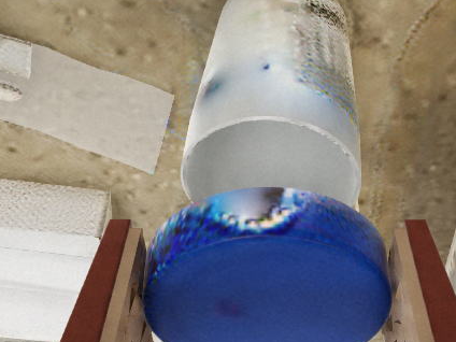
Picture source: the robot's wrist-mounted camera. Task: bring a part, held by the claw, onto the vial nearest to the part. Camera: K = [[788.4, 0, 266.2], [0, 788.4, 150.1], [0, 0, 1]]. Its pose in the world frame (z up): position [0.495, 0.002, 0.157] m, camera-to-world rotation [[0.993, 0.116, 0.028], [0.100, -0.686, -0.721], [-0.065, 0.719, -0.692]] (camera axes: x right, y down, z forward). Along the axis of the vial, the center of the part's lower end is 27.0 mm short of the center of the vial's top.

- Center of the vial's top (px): (270, 183)
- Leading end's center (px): (266, 265)
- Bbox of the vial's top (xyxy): [180, 116, 362, 239]
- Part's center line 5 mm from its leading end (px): (267, 290)
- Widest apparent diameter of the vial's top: 182 px
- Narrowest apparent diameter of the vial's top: 119 px
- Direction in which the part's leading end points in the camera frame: [-0.02, -0.71, 0.70]
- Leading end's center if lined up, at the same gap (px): (260, 297)
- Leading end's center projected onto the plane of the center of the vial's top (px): (275, 149)

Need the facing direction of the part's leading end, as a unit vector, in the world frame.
[-0.08, -0.02, -1.00]

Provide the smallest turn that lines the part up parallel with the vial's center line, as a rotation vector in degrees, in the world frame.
[1, -5, 0]

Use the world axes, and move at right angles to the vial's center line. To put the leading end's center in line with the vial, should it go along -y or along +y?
-y

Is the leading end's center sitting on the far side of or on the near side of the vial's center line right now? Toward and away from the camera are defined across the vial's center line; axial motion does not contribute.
Near side

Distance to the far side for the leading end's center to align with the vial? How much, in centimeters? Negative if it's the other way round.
1.0

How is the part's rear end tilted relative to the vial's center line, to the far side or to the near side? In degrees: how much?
Near side, 1°

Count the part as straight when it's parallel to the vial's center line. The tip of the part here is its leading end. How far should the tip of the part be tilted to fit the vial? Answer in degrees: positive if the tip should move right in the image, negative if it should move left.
+5°

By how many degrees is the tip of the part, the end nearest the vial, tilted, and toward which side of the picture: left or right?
5° to the left
